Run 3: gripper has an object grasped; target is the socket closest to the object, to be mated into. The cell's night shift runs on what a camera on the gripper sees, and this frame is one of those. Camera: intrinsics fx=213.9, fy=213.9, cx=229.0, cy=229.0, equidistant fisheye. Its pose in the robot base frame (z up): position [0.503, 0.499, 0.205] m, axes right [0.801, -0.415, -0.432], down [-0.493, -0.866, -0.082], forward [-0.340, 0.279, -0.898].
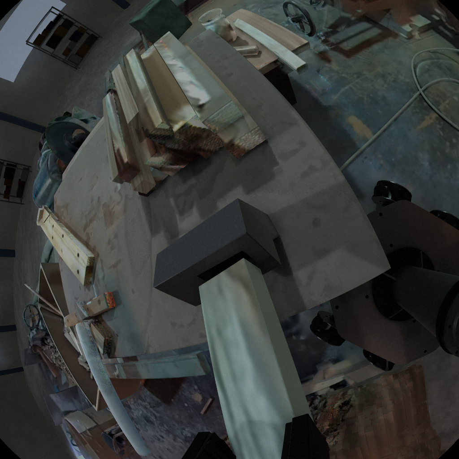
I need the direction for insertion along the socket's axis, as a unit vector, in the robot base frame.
[0.00, 0.85, -0.53]

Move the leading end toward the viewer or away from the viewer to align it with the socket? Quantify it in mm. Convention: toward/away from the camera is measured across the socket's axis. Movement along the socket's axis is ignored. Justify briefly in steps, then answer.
Leading end at [229, 278], socket at [227, 270]
Gap along the axis ≈ 6.4 mm
Pushed straight in, it lands at [228, 270]
Its miss has a component of 0.1 px toward the viewer
Scale that way ≈ 0.83 px/mm
Offset = 0.1 / 0.83 = 0.1 mm
Answer: away, 0.1 mm

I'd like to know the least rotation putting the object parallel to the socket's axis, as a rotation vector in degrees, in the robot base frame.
[-3, -2, -4]

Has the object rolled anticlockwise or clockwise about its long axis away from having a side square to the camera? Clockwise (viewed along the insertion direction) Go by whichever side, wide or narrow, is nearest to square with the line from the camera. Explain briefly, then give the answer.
Across its leading end, its midline runs from [208, 290] to [252, 263]
Square to the camera, that would run from [201, 284] to [257, 270]
So it's rolled about 31° anticlockwise
Answer: anticlockwise

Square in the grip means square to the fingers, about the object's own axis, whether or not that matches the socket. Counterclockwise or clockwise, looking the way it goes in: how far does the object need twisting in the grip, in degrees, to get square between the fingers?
clockwise, 7 degrees
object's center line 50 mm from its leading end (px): [248, 350]
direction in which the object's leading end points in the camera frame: [-0.21, -0.68, 0.71]
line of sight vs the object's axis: 58°
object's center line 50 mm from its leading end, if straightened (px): [240, 352]
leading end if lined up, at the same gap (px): [228, 278]
